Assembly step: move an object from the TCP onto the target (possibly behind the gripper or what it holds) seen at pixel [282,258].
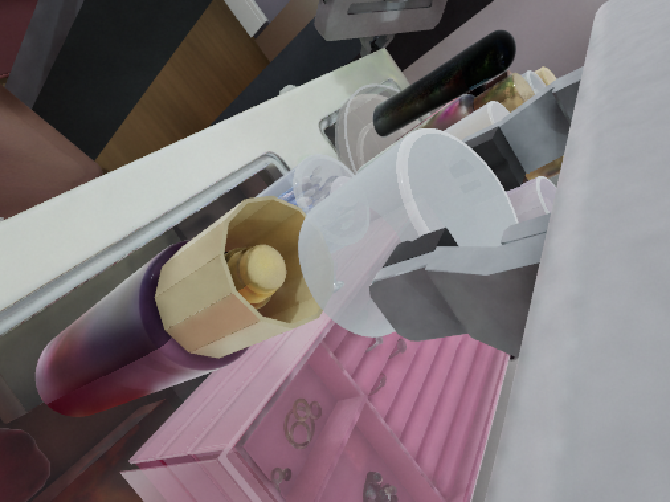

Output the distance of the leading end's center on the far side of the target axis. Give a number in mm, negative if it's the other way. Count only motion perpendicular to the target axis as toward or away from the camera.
22.5
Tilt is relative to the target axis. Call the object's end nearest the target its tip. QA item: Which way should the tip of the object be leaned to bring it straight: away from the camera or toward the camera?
The tip should be leaned 4° toward the camera.
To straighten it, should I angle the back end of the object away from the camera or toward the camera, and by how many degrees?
Away from the camera, 4 degrees
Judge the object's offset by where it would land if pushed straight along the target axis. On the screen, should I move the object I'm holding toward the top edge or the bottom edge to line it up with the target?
top
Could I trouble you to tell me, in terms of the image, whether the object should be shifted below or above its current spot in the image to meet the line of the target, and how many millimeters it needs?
Above, 12.9 mm
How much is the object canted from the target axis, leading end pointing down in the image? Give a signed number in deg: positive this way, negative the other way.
3
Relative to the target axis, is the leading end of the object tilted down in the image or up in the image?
Down
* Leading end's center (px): (360, 263)
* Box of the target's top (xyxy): [220, 195, 333, 328]
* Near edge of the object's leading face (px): (310, 292)
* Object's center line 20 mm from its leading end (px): (400, 240)
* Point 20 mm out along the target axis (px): (323, 234)
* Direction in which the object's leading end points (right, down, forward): [-0.60, 0.45, 0.66]
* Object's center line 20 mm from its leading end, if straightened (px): (405, 242)
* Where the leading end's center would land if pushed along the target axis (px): (343, 271)
